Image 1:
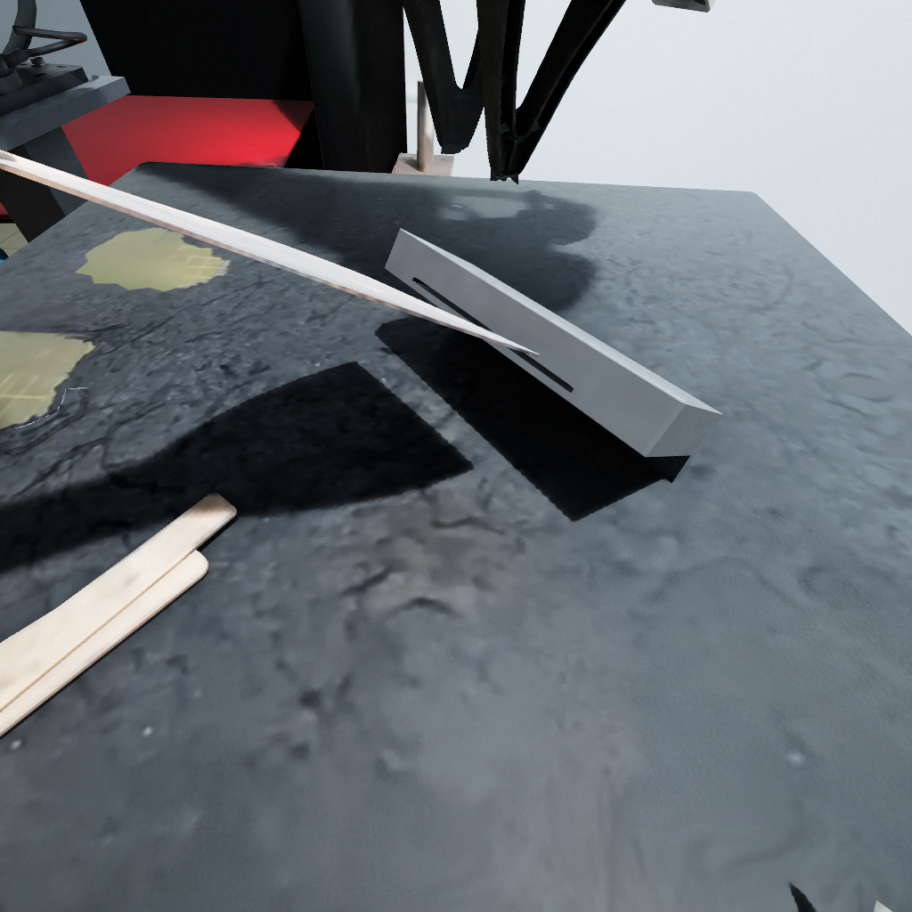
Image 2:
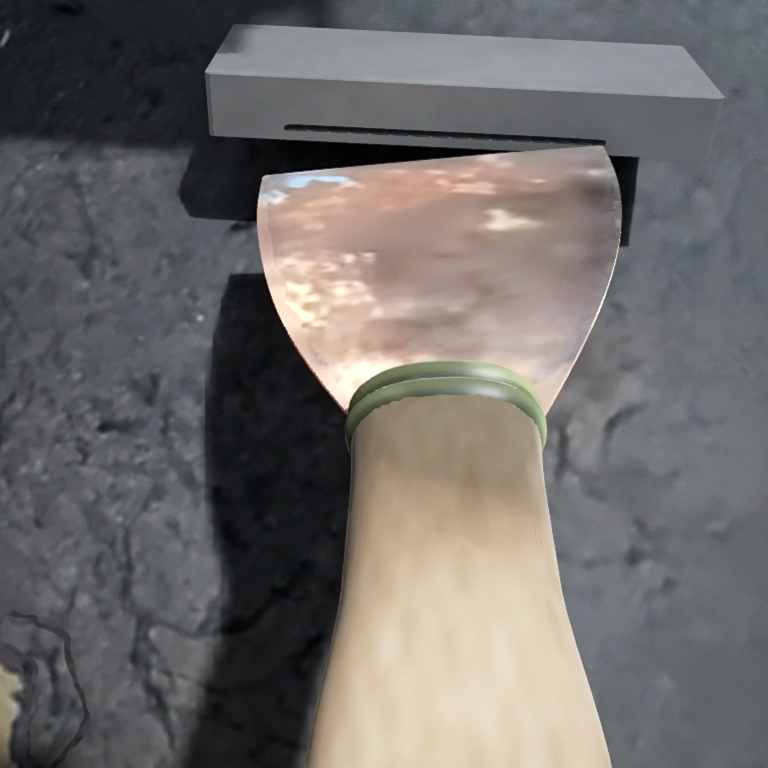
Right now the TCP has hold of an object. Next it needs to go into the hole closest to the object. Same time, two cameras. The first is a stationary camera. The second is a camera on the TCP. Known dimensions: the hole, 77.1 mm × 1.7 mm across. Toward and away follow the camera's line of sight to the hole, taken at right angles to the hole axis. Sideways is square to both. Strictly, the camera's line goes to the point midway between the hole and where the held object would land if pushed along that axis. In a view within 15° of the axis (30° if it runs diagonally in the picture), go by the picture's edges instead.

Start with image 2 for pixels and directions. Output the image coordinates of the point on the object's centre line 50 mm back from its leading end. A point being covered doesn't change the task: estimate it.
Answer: (433, 267)

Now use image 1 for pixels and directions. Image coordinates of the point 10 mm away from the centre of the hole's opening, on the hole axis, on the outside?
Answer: (460, 319)

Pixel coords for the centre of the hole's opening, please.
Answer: (481, 326)

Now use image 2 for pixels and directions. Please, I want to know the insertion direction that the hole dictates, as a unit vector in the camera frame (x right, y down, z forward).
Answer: [0.03, -0.59, 0.81]

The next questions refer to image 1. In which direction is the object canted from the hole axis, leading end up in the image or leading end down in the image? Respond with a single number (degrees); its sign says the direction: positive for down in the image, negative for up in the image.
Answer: 0

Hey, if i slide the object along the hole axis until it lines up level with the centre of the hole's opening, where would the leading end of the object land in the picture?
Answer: (474, 322)

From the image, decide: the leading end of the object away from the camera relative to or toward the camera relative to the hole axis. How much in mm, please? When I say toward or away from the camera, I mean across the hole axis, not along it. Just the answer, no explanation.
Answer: away, 3 mm

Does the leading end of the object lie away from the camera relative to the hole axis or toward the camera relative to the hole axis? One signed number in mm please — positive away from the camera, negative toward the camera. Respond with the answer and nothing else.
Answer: +3

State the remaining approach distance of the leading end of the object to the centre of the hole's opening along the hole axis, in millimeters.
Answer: 16 mm

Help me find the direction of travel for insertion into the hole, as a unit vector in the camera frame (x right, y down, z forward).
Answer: [0.66, -0.01, 0.75]

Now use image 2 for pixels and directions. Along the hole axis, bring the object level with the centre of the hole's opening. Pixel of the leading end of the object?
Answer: (430, 135)

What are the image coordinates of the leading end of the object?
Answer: (431, 160)

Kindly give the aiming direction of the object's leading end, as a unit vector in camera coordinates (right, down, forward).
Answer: [0.03, -0.59, 0.81]

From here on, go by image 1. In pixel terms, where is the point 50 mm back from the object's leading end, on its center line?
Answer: (273, 252)

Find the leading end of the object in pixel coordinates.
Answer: (440, 310)

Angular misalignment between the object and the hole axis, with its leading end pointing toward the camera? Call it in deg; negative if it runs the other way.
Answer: 0

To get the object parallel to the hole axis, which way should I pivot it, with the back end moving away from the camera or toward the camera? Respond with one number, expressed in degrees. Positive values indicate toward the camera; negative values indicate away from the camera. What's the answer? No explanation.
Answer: 0

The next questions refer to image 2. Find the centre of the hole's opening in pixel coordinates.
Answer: (444, 134)

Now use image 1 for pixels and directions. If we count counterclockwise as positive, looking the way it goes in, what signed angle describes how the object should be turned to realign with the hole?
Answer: -8°

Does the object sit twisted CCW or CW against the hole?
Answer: It sits twisted 8° CCW.

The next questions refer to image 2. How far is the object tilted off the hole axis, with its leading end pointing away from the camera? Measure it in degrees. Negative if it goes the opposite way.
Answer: 0

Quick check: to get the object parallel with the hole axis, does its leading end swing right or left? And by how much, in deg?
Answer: 0 deg
